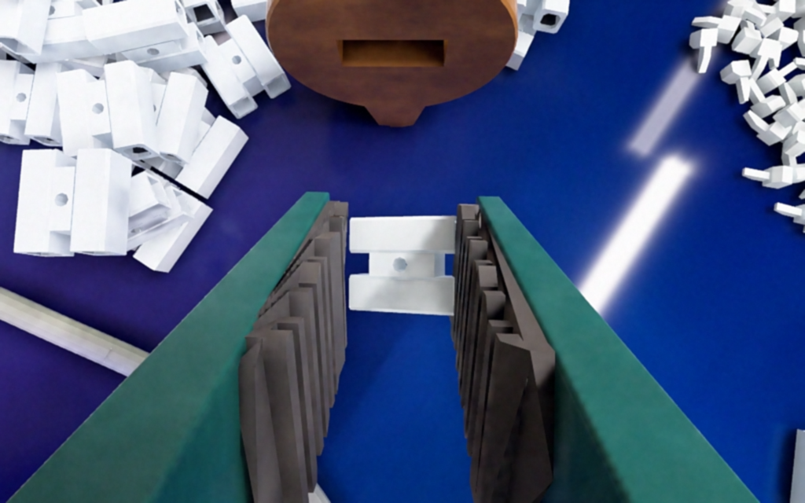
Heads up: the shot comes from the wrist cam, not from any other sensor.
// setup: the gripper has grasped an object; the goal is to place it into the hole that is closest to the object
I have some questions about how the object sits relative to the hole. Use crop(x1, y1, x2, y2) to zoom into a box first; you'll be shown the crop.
crop(210, 0, 680, 470)
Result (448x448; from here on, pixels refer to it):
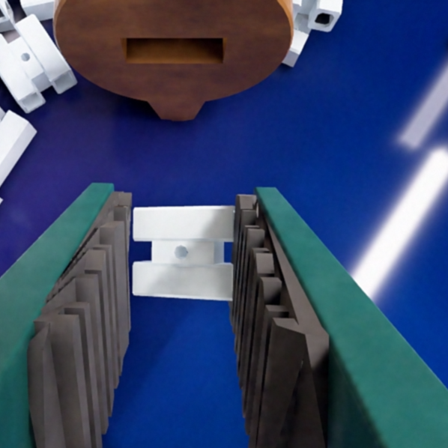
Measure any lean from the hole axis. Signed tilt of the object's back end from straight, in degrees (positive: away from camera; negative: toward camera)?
+8°
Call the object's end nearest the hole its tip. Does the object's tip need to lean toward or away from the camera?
It needs to lean away from the camera.
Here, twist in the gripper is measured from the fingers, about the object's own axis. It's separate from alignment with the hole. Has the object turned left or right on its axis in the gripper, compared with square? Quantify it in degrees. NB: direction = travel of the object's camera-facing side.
left, 20°
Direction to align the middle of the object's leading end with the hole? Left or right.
left
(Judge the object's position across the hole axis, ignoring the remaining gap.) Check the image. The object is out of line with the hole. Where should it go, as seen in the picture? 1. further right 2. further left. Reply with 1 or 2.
2
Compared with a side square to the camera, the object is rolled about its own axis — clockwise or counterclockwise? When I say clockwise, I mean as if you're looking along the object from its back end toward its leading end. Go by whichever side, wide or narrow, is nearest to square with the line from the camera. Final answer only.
counterclockwise
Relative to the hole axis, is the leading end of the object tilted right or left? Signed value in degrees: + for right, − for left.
0
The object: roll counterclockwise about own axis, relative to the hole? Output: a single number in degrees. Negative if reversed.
19
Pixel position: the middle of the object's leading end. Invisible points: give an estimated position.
(187, 208)
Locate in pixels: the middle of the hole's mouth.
(174, 51)
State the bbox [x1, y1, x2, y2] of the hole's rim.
[119, 37, 227, 63]
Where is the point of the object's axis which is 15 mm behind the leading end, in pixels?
(187, 283)
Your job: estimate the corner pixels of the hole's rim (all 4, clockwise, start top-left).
(119, 37), (227, 37), (223, 63), (126, 63)
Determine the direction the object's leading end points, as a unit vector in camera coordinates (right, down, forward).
[0.01, -1.00, 0.00]
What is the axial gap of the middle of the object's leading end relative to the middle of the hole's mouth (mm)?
33.4 mm
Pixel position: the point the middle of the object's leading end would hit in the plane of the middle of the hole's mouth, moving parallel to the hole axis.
(188, 51)
